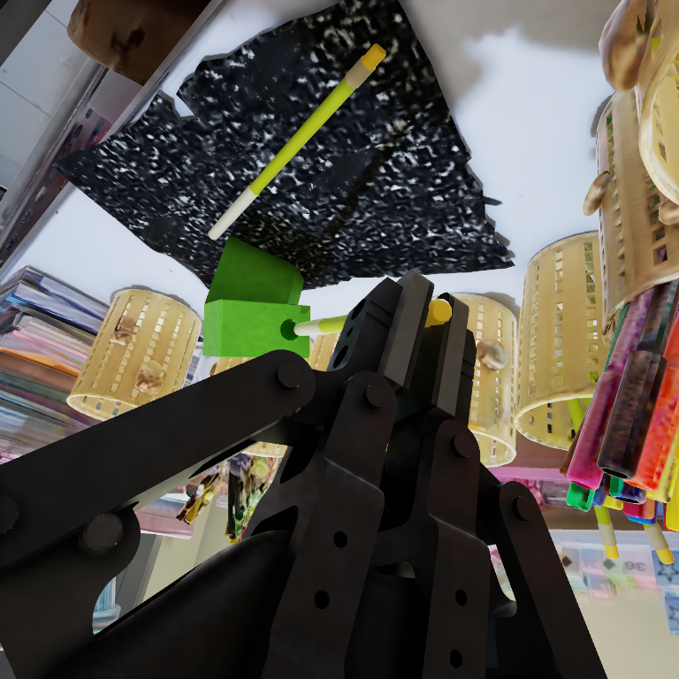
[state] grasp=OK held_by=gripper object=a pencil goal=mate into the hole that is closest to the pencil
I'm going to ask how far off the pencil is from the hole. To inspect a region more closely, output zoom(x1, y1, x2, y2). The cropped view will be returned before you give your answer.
zoom(230, 270, 330, 370)
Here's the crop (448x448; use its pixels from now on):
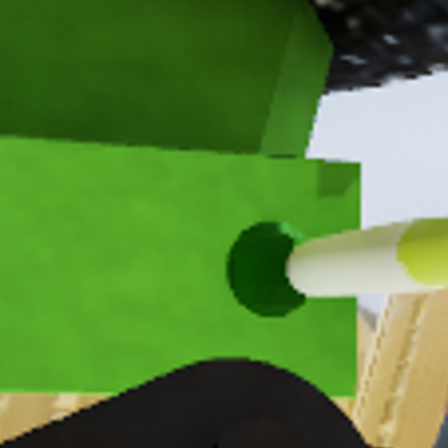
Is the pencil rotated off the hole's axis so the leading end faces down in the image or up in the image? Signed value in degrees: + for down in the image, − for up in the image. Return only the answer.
1
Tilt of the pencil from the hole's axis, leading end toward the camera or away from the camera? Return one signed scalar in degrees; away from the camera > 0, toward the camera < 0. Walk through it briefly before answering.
If it were straight, the pencil would be seen about 24° from end-on
It's seen about 12° from end-on
Its rear end leans 24 - 12 = 12° toward the camera, so its leading end points away from the camera
Answer: 12
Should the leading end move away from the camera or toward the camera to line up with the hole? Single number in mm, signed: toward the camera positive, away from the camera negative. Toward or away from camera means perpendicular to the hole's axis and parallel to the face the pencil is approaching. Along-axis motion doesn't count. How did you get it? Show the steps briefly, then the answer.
Leading end at [312, 268], hole at [271, 269]
Gap along the axis ≈ 4.4 mm
Pushed straight in, it lands at [298, 269]
Its miss has a component of 26.2 px away from the camera
Scale that way ≈ 6.97 px/mm
Offset = 26.2 / 6.97 = 3.8 mm
Answer: 3.8
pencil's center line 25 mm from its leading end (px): [353, 263]
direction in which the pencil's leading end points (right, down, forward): [-0.28, 0.01, 0.96]
